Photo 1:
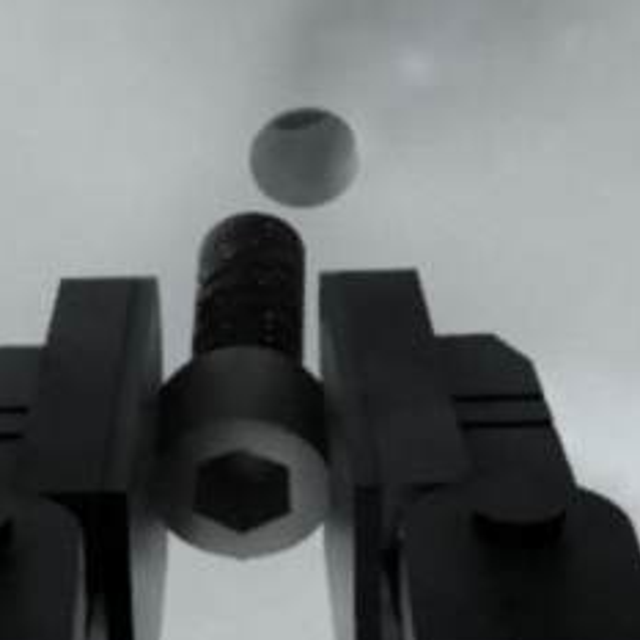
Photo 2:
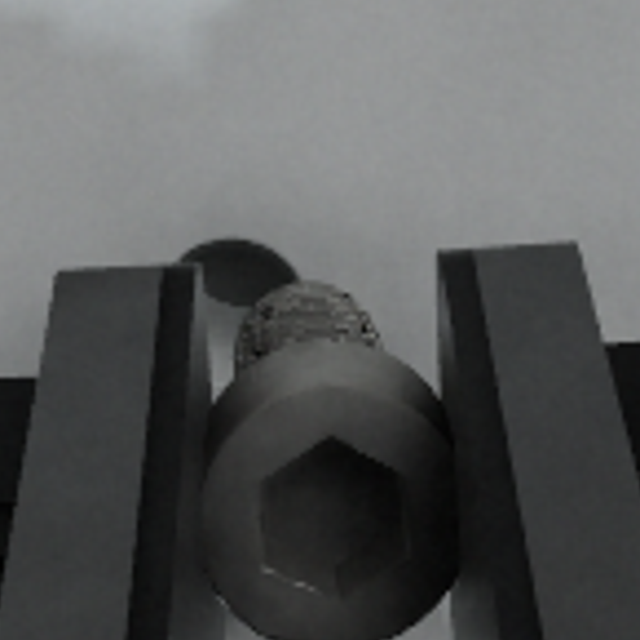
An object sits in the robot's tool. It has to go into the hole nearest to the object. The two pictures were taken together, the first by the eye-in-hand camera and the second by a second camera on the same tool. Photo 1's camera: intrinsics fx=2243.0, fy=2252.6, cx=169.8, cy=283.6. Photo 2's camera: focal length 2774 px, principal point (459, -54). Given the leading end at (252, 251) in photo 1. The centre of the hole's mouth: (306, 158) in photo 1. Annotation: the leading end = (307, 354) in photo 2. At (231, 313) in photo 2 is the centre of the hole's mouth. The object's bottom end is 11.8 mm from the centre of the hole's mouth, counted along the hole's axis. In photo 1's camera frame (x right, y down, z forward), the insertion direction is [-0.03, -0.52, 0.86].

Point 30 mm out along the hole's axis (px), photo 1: (341, 358)
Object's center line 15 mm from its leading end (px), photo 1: (246, 370)
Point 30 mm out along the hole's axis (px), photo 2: (187, 519)
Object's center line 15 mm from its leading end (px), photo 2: (321, 434)
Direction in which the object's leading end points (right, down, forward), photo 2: [-0.10, -0.13, 0.99]
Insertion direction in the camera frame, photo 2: [-0.01, -0.21, 0.98]
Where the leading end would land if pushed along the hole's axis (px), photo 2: (316, 284)
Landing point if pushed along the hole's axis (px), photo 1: (243, 179)

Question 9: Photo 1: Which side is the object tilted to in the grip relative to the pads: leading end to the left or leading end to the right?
Right

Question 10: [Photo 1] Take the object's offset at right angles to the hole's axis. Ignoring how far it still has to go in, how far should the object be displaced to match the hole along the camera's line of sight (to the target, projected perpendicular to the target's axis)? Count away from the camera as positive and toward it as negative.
-1 mm

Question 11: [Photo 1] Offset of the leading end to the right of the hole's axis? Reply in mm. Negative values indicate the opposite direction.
-5

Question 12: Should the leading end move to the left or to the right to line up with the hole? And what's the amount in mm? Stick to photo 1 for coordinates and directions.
Right, 5 mm

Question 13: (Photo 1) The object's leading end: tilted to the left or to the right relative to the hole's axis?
Right

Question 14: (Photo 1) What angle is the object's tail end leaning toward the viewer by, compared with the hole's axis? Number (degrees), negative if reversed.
-4
